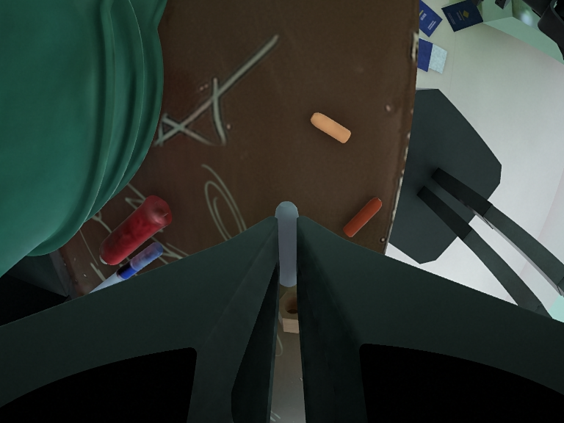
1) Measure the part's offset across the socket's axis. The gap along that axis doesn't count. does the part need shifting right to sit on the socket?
yes
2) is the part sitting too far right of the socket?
no
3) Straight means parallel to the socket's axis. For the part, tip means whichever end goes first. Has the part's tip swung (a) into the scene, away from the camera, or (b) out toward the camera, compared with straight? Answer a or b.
b
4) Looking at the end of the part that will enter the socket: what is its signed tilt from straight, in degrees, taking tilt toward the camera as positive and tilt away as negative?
23°
